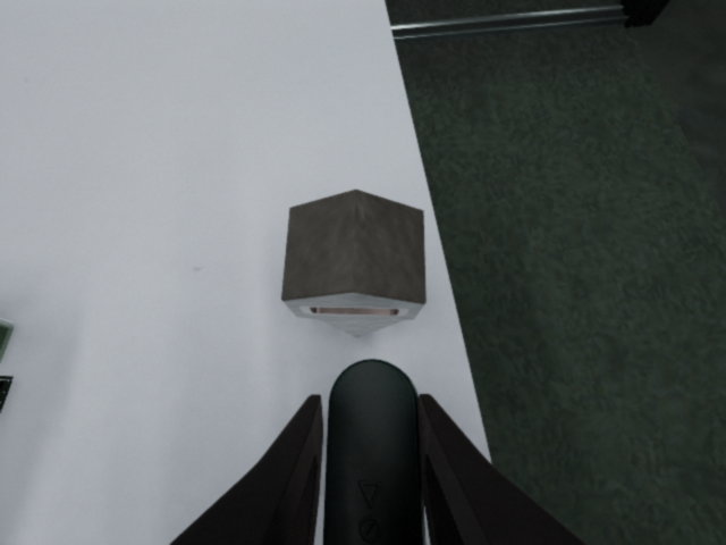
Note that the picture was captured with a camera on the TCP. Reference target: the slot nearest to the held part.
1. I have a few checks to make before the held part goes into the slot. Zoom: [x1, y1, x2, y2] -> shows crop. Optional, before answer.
[190, 170, 560, 540]
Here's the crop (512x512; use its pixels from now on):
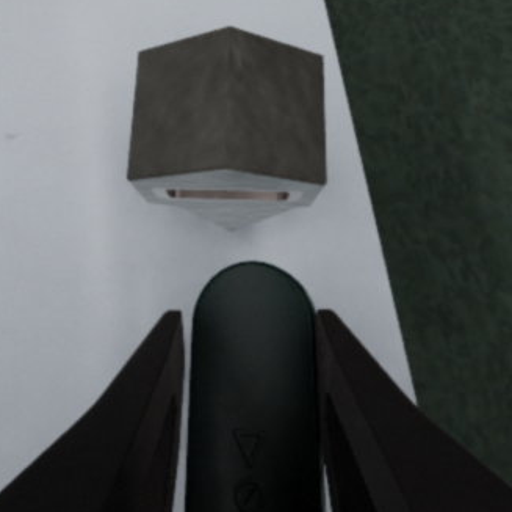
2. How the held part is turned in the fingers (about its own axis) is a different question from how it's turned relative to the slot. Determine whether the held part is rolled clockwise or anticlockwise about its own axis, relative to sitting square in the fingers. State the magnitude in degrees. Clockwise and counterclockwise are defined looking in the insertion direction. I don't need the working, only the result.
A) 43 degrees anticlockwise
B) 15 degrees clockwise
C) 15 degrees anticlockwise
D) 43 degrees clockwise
C
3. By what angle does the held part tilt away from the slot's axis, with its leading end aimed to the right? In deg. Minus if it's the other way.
-1
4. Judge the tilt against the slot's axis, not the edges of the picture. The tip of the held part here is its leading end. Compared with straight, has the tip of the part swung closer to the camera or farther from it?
farther
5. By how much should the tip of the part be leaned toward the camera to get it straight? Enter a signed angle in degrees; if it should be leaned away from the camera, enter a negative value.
2°
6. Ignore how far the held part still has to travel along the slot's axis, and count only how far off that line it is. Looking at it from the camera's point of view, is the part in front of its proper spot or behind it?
behind
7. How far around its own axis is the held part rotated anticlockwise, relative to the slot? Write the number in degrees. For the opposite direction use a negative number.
+15
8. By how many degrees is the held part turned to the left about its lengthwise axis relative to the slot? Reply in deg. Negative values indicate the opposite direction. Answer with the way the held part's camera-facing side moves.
+15
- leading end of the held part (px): [255, 262]
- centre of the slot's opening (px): [227, 195]
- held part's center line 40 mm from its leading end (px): [254, 473]
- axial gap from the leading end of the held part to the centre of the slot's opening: 13.9 mm
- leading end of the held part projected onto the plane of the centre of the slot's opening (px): [256, 200]
